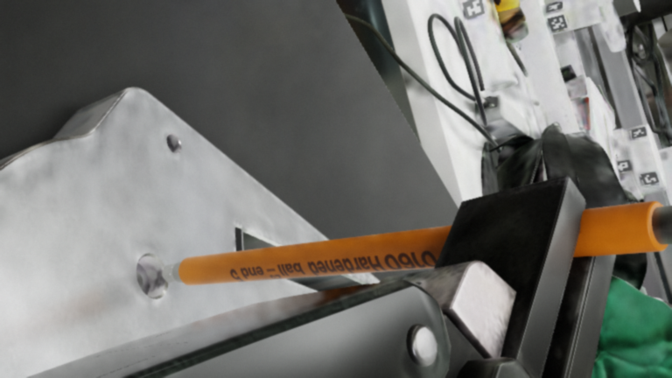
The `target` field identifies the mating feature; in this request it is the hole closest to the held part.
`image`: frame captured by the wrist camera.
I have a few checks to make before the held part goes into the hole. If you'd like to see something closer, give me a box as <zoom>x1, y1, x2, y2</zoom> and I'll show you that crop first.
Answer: <zoom>120, 200, 270, 350</zoom>
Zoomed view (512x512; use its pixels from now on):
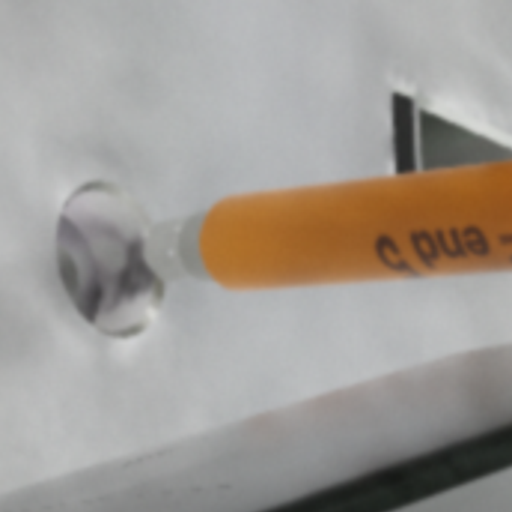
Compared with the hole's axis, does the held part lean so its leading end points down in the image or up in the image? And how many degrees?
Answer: Up, 6°
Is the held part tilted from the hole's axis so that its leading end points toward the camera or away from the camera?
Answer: Away
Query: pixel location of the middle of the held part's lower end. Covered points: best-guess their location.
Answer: [163, 250]
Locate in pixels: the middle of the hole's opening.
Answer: [111, 258]
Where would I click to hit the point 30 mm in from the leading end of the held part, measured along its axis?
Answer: [378, 228]
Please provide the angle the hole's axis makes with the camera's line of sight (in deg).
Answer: 51°
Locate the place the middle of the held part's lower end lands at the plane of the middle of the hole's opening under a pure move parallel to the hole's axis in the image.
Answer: [117, 264]
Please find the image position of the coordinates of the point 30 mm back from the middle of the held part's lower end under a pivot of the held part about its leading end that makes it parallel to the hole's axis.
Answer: [464, 160]
